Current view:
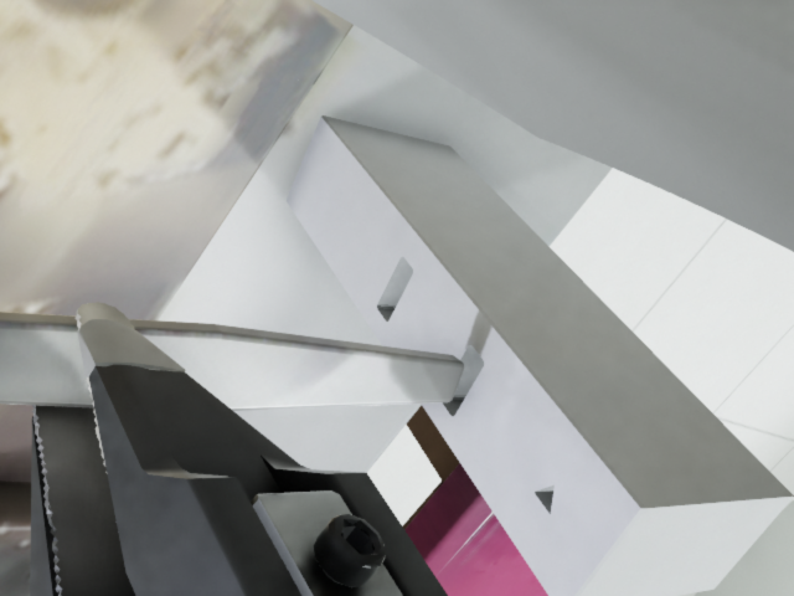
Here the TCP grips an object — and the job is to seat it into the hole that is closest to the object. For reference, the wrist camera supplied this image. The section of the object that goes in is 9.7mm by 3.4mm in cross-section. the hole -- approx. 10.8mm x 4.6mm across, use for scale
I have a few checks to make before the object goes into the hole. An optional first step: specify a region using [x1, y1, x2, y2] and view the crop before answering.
[180, 280, 490, 590]
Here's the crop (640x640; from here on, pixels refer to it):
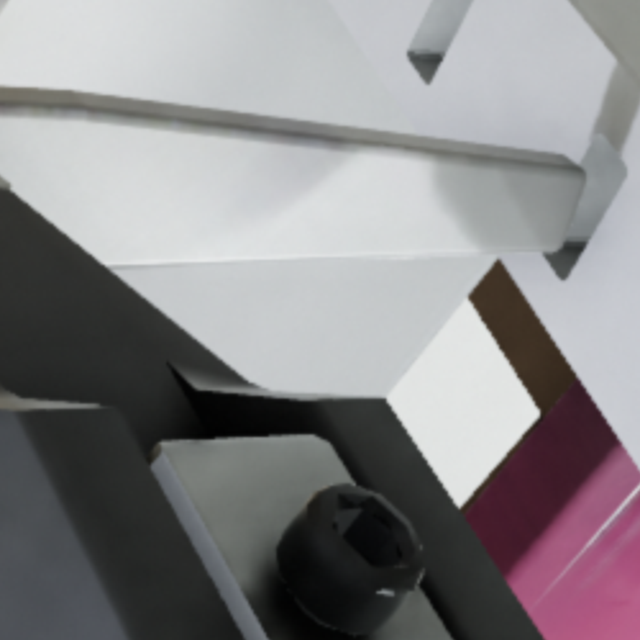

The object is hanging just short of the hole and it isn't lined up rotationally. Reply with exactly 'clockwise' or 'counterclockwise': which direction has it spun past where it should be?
counterclockwise

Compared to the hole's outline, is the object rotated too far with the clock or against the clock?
against

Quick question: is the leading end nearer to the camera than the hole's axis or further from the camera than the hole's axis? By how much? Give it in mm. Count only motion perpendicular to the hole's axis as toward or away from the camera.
Nearer, 0.2 mm

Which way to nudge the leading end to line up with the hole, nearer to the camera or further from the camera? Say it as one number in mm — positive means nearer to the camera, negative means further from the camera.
-0.2

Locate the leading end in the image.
(566, 203)

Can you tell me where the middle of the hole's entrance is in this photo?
(581, 207)

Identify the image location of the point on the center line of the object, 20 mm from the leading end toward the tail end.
(332, 191)

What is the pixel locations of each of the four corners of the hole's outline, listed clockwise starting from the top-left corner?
(598, 129), (630, 170), (563, 285), (534, 242)

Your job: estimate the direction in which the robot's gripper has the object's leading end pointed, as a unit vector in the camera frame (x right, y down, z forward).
[0.81, 0.09, 0.59]

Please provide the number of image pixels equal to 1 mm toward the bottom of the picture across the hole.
13.9

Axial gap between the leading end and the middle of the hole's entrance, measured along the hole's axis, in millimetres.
1.6 mm

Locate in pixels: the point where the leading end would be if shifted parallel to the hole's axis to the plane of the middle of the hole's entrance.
(583, 203)

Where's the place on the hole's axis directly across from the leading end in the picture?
(564, 207)

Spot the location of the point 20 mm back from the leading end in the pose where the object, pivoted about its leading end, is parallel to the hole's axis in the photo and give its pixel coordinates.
(332, 193)
